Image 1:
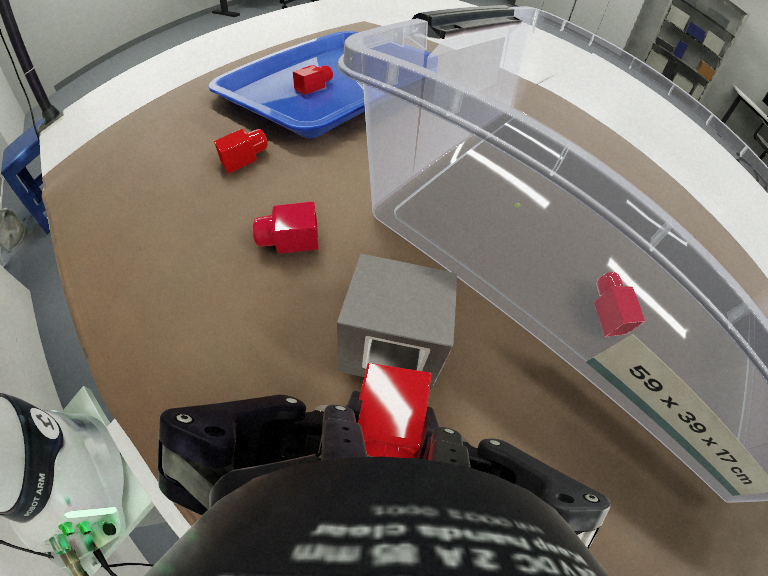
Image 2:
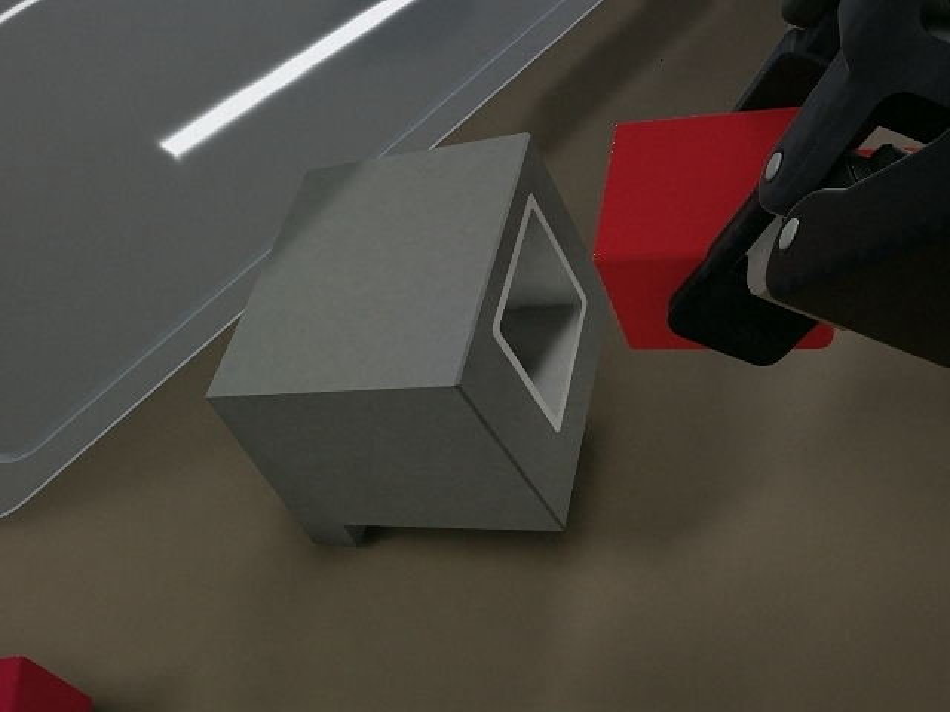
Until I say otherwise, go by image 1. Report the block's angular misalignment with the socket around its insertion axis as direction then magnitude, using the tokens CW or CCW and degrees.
CCW 5.5

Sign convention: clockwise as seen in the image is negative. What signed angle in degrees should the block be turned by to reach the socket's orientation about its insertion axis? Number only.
-5.5

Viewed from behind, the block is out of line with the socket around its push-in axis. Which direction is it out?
Counterclockwise

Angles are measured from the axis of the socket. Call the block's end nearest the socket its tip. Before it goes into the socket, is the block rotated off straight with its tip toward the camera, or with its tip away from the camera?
It's rotated with its tip toward the camera.

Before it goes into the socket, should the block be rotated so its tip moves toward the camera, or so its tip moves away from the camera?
It should be rotated so its tip moves away from the camera.

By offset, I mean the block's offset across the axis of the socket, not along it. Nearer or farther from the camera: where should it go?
farther

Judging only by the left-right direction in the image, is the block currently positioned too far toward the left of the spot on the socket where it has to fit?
No

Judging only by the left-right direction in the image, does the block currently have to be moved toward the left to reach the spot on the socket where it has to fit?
Yes

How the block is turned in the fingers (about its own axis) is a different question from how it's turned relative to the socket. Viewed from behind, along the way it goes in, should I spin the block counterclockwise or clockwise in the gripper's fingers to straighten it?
clockwise

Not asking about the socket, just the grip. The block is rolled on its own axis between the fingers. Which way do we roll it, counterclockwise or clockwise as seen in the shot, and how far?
Clockwise, 6.8°

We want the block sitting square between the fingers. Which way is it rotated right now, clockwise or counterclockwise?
Right now it's rotated counterclockwise, by 6.8°.
